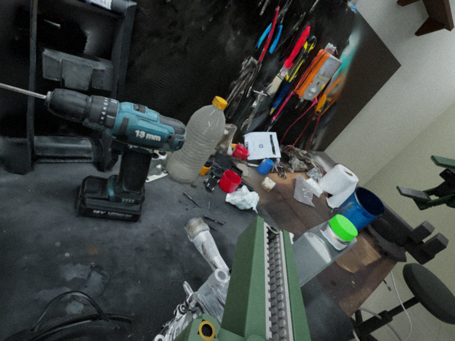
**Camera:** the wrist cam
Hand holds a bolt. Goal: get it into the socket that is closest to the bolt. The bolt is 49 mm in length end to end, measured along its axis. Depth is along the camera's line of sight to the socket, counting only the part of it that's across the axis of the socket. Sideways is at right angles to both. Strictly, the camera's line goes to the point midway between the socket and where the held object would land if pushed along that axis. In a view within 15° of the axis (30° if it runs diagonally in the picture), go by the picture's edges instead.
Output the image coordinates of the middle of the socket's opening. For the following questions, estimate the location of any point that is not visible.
(221, 275)
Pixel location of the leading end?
(231, 273)
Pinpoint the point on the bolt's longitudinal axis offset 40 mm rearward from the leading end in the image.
(265, 238)
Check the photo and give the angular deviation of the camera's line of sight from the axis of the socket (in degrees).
43 degrees
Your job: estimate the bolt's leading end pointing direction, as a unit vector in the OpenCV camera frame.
[-0.50, 0.72, 0.47]
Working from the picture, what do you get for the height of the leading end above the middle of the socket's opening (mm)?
12.3 mm
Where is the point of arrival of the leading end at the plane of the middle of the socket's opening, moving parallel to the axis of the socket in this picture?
(223, 282)
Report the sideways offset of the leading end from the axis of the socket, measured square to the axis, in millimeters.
5.3 mm
